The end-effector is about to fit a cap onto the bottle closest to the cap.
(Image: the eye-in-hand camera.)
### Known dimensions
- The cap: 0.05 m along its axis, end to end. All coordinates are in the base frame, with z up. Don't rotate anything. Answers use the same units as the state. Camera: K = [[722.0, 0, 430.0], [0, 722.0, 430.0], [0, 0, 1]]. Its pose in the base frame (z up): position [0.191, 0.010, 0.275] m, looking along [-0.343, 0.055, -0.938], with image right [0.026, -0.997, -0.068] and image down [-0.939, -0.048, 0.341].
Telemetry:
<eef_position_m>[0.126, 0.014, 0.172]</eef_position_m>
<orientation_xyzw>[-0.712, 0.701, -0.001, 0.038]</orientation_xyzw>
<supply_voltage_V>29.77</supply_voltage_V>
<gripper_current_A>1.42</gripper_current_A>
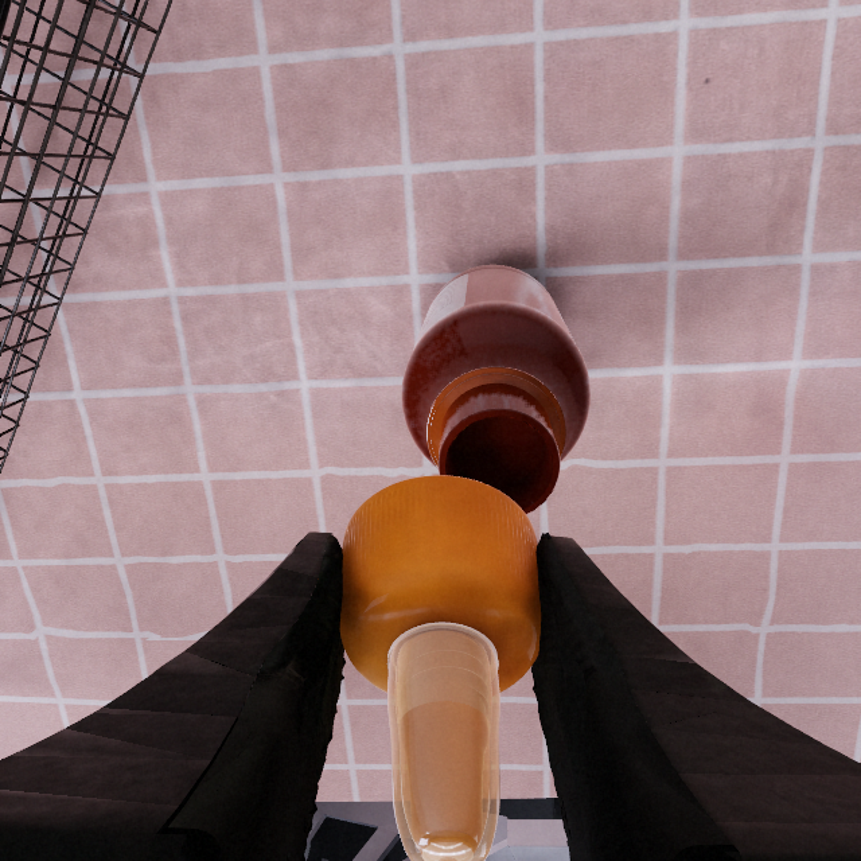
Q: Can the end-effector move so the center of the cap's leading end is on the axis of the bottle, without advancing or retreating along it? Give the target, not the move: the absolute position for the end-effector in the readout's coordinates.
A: [0.129, 0.004, 0.172]
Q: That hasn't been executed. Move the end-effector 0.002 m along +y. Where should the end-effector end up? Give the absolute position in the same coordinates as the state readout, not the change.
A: [0.126, 0.016, 0.172]
